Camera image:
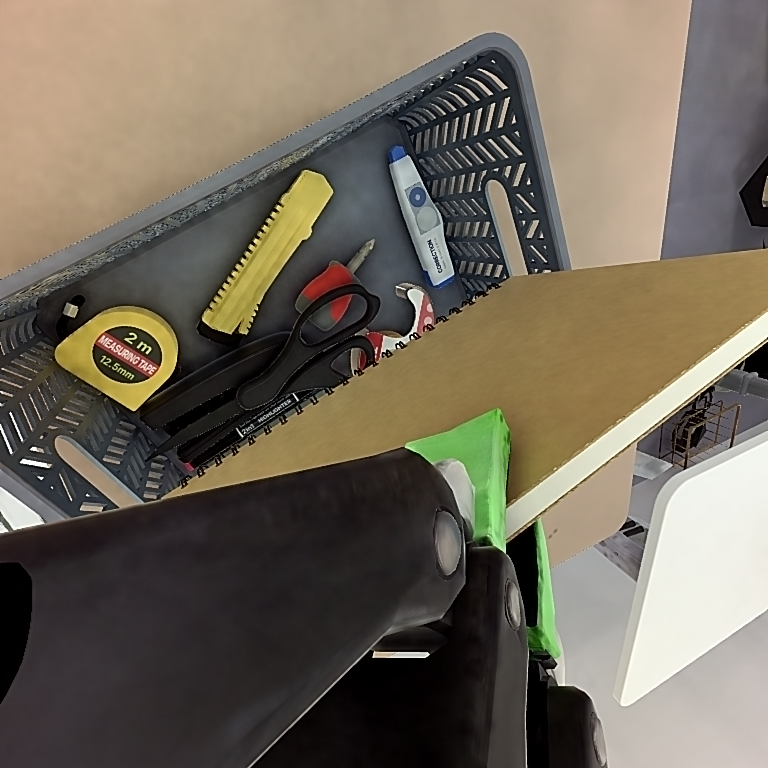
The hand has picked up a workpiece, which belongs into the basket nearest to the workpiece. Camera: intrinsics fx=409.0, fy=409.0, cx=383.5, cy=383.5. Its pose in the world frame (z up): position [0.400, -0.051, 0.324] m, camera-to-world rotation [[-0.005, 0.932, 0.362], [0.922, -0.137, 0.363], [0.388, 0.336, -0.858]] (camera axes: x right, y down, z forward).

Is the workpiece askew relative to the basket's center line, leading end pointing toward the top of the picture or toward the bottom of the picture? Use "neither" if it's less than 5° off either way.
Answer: Down
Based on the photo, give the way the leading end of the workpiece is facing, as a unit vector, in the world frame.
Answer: [0.17, 0.08, -0.98]
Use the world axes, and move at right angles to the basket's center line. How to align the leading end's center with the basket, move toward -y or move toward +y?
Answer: +y
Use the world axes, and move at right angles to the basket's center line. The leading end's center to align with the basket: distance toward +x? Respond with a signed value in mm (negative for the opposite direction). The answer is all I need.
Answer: -0.5
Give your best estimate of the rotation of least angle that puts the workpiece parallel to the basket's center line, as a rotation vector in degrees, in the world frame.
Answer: [-4, 10, 0]
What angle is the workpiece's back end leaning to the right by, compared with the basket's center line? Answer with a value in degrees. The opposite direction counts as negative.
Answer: -4
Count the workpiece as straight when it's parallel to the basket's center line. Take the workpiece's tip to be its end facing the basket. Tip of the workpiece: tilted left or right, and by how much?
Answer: Right by 4°
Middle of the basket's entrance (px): (353, 377)
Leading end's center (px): (351, 381)
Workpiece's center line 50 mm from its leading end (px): (380, 402)
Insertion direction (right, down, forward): [-0.39, -0.34, 0.86]
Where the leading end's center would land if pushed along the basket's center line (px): (350, 379)
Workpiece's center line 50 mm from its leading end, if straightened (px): (390, 420)
